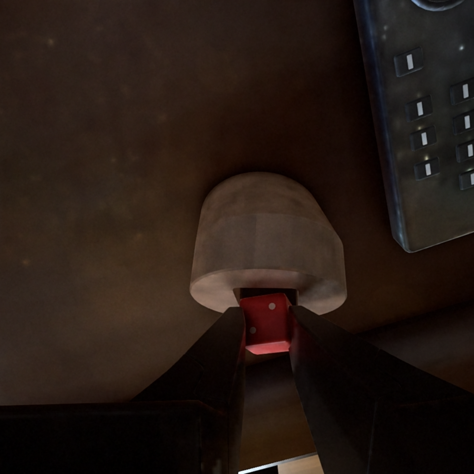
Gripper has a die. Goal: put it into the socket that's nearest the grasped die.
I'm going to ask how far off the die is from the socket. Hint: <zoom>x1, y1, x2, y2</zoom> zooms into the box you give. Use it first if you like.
<zoom>210, 250, 330, 370</zoom>
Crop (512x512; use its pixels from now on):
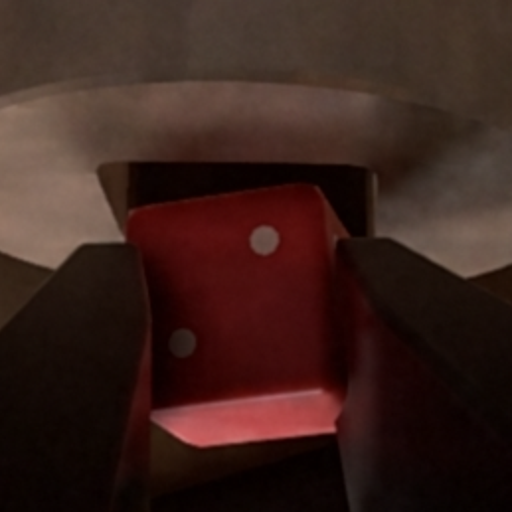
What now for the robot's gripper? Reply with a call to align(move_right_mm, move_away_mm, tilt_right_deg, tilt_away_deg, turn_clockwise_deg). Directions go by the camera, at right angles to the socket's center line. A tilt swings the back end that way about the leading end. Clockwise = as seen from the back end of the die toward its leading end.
align(0.0, 0.4, -6, 1, 10)
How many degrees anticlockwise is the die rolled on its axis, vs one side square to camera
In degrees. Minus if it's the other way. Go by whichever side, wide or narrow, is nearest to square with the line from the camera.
13
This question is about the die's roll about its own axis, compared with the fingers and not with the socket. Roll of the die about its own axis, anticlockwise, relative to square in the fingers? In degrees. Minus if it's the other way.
20
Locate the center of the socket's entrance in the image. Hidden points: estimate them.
x=241, y=208
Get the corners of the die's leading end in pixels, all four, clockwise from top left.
x=116, y=202, x=318, y=172, x=357, y=234, x=174, y=260
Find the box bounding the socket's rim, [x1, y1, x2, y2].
[89, 160, 377, 251]
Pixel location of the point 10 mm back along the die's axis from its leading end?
x=253, y=361
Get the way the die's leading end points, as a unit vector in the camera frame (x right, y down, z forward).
[-0.04, -0.87, 0.48]
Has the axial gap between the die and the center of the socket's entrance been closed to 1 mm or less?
Yes
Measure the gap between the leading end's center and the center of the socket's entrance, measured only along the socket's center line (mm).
0.9 mm
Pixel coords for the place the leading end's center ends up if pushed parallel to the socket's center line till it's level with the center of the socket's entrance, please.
x=241, y=206
